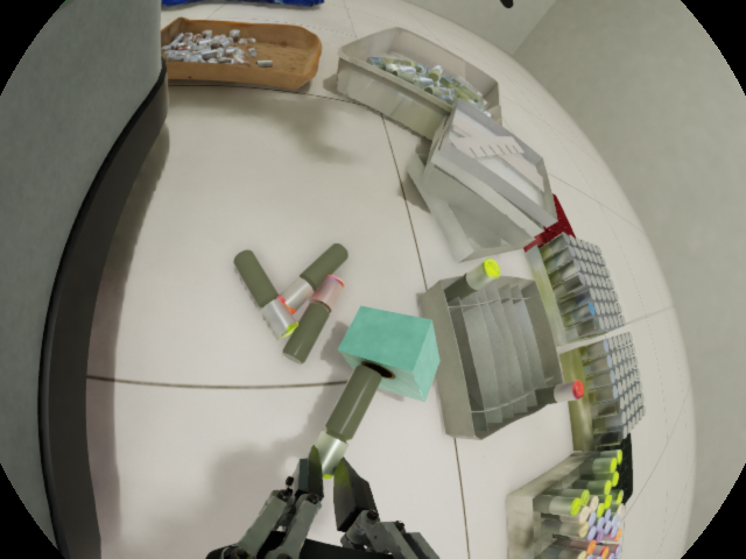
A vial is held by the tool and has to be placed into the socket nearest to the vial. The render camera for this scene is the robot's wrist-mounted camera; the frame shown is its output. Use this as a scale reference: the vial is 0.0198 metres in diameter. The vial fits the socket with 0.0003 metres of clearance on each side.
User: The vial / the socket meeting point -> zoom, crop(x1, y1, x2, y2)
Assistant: crop(300, 310, 450, 460)
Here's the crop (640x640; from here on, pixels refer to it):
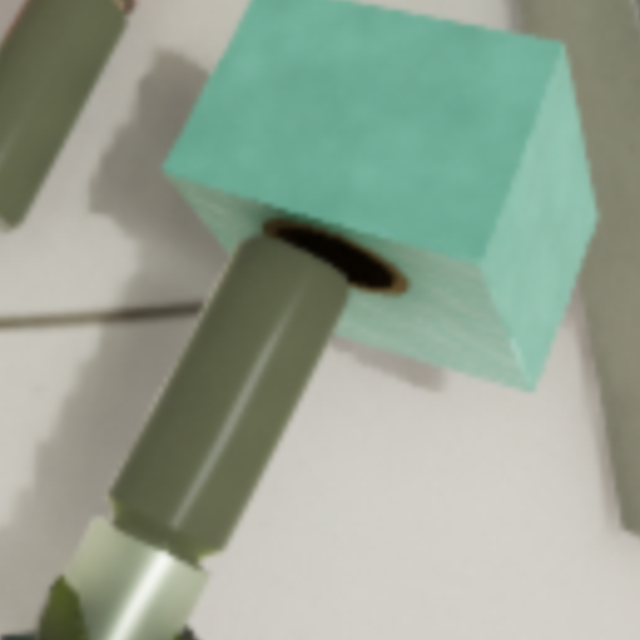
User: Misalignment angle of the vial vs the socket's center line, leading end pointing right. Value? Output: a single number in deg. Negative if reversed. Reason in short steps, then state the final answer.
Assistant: Leading end at x=298, y=261
50 mm back along its center line: x=155, y=541
If it were straight, that would be at x=162, y=544
The difference has a component of 8.2 px left
At about 6.73 px/mm, that's 8.2 / 6.73 = 1.2 mm
Its tail end leans asin(1.2 / 50) = 1° that way, so its leading end points right
=> 1
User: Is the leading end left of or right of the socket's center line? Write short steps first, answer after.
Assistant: Leading end at x=298, y=261, socket at x=334, y=258
Gap along the axis ≈ 2.2 mm
Pushed straight in, it lands at x=304, y=249
Its miss has a component of 31.8 px left
Scale that way ≈ 6.3 px/mm
Offset = 31.8 / 6.3 = 5.0 mm
=> left
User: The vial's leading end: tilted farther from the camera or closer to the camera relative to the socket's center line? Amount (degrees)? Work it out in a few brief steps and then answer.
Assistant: If it were straight, the vial would be seen about 74° from end-on
It's seen about 78° from end-on
Its tail end leans 78 - 74 = 4° farther from the camera, so its leading end points closer to the camera
=> closer, 4 deg
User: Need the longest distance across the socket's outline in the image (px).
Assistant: 129 px
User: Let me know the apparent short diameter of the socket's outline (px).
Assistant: 36 px
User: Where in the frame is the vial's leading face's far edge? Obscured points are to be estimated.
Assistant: x=294, y=272
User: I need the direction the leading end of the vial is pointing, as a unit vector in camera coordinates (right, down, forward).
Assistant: [0.42, -0.77, 0.48]
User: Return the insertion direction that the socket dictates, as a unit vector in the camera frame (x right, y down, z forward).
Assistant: [0.40, -0.74, 0.54]
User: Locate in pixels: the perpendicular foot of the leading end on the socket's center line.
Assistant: x=329, y=271
